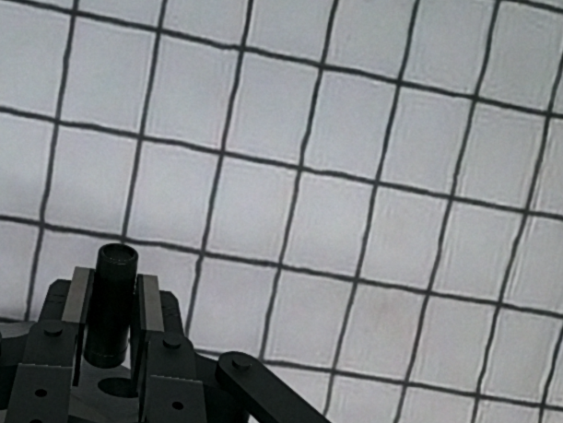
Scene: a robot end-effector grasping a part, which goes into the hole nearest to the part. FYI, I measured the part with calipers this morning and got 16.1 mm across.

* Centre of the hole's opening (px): [122, 387]
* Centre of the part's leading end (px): [104, 354]
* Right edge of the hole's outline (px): [147, 390]
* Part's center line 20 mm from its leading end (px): [110, 310]
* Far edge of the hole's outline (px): [123, 377]
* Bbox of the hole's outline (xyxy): [97, 377, 147, 398]
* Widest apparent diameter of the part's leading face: 44 px
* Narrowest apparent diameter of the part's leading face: 29 px
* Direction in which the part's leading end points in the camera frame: [-0.15, 0.87, 0.46]
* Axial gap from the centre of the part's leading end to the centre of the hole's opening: 7.4 mm
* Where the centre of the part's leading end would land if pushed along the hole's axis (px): [101, 373]
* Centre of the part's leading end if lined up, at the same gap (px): [125, 367]
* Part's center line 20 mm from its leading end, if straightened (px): [111, 302]
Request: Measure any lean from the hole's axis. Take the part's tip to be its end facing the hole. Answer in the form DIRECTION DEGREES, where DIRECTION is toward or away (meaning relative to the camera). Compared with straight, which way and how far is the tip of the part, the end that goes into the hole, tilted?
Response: away 21
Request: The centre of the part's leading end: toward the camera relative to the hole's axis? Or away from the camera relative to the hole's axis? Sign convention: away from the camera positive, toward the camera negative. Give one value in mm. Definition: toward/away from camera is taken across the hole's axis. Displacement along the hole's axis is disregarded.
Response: 10.2
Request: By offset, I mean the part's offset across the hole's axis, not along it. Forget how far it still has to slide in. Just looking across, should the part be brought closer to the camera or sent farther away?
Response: closer
